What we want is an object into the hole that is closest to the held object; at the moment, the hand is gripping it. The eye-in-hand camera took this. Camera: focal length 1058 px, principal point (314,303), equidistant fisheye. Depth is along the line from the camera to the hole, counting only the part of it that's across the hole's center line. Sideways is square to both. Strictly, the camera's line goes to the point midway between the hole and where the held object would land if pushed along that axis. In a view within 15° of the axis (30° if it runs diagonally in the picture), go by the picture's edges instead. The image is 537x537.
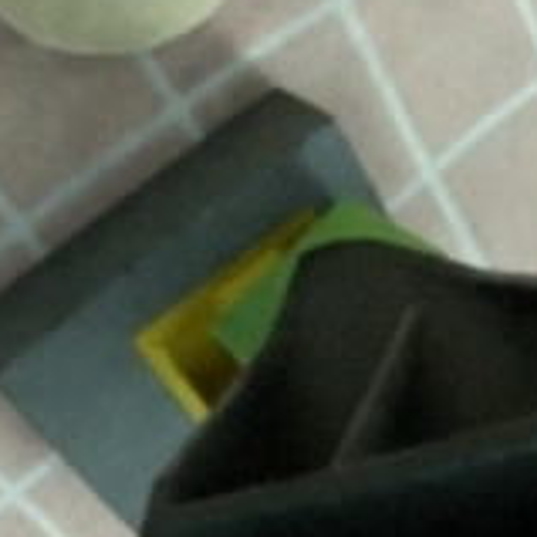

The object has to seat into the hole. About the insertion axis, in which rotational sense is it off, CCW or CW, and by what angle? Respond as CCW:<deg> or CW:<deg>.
CCW:8
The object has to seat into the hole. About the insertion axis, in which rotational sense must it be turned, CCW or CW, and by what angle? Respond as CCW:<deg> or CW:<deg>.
CW:8
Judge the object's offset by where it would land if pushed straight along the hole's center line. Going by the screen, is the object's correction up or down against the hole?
The correction is down on the screen.
